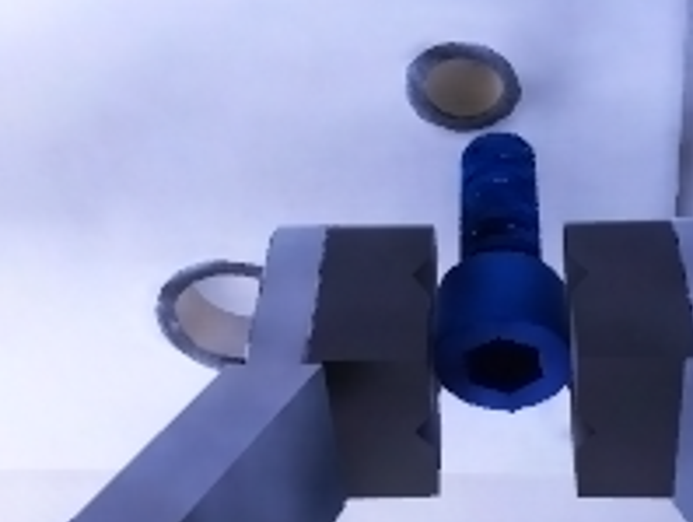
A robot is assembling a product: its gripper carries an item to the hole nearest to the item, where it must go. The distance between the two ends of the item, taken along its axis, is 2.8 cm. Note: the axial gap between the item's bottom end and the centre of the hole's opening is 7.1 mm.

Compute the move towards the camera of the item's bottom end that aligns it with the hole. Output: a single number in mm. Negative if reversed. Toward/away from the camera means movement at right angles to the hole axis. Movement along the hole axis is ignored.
4
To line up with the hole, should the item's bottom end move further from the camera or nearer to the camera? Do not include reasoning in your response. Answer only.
Nearer
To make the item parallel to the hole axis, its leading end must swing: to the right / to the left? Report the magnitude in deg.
Right, 1°
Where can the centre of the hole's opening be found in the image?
x=463, y=89
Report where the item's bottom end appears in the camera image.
x=497, y=157
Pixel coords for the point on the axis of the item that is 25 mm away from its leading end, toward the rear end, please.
x=502, y=339
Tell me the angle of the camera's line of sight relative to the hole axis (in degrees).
38°
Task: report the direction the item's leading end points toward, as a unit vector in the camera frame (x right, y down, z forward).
[0.04, -0.53, 0.85]
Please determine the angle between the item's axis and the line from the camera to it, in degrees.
40°
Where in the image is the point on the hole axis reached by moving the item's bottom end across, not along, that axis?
x=461, y=130
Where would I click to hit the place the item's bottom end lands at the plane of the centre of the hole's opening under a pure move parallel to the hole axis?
x=497, y=116
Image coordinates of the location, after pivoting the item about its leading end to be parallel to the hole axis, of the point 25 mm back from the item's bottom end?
x=497, y=342
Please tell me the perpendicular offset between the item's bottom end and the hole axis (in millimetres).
5 mm
